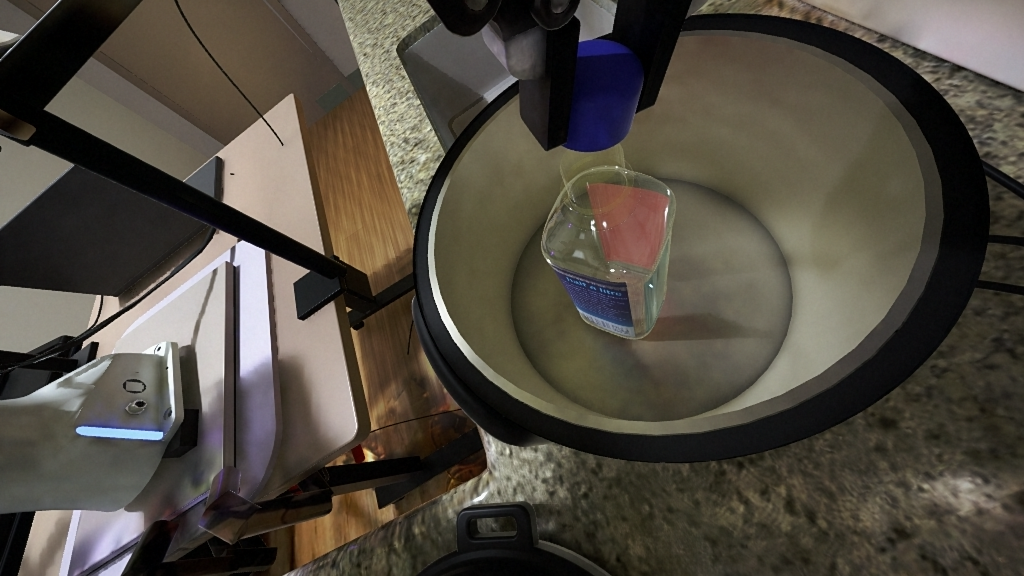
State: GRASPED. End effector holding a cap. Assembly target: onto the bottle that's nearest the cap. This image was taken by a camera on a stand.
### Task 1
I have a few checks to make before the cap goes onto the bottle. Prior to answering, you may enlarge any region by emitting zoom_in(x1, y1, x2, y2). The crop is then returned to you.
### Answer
zoom_in(500, 40, 700, 240)
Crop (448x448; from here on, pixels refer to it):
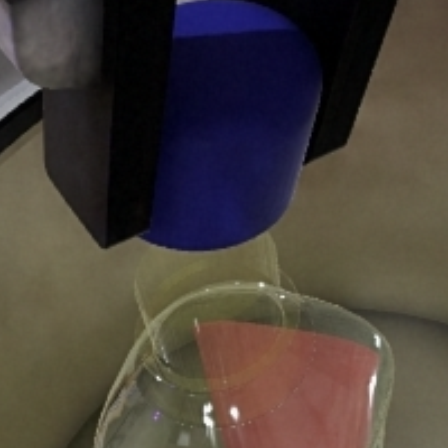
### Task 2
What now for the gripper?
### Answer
Swing the cap's back end 16° to the left and 3° further from the camera, pivoting on its lower end. Move the cap 2.0 mm to the left and 3.8 mm nearer to the camera. Then push it straight on.
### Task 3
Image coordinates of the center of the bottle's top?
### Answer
[202, 270]
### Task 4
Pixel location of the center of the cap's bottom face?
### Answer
[196, 178]
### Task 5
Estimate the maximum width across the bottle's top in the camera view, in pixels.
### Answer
150 px
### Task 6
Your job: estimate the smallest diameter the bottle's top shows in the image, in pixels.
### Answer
105 px
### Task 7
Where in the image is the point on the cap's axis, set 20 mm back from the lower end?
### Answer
[214, 56]
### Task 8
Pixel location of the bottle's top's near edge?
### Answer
[214, 325]
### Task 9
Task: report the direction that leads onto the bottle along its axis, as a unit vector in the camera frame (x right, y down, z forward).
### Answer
[0.36, 0.37, 0.85]
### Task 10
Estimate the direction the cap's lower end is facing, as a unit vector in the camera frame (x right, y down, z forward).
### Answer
[0.09, 0.37, 0.92]
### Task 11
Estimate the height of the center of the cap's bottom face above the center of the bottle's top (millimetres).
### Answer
16.2 mm
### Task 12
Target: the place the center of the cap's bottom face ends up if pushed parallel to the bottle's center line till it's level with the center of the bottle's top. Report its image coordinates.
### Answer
[211, 251]
